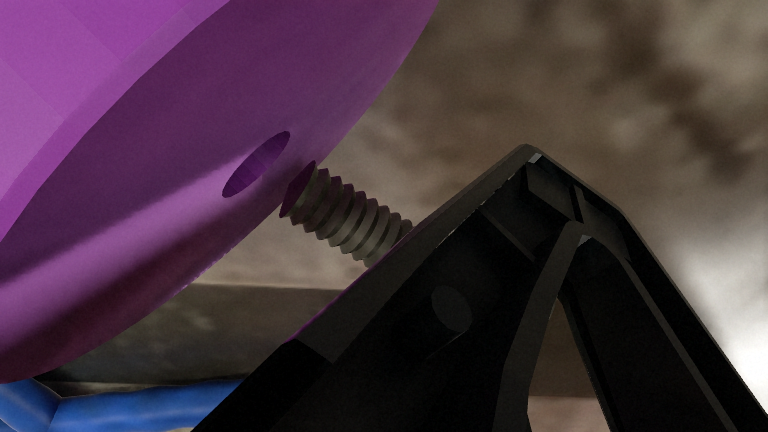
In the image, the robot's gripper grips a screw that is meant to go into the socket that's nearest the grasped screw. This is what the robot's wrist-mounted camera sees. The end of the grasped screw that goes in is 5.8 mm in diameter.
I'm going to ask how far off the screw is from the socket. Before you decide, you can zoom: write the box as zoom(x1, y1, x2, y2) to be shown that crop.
zoom(150, 50, 430, 330)
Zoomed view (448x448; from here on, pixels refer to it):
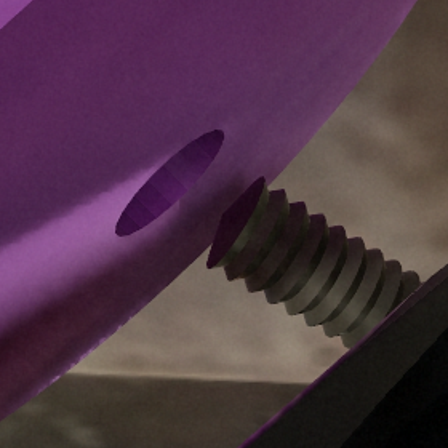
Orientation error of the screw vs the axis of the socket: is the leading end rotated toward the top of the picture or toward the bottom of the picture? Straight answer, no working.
down
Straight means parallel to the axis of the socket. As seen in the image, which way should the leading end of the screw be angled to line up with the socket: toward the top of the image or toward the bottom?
top
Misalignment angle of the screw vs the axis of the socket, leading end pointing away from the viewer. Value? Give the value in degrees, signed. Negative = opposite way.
-19.4
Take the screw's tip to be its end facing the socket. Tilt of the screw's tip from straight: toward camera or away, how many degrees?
Toward, 19.4°
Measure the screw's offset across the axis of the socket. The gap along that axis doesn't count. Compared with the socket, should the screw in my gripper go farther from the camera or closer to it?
It should go closer to the camera.
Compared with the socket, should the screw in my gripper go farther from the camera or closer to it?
It should go closer to the camera.
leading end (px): (222, 214)
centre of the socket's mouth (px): (171, 183)
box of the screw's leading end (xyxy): [193, 168, 251, 261]
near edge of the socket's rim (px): (156, 170)
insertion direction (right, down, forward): [-0.72, -0.70, 0.01]
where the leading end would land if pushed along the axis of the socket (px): (202, 195)
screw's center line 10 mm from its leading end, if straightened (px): (356, 345)
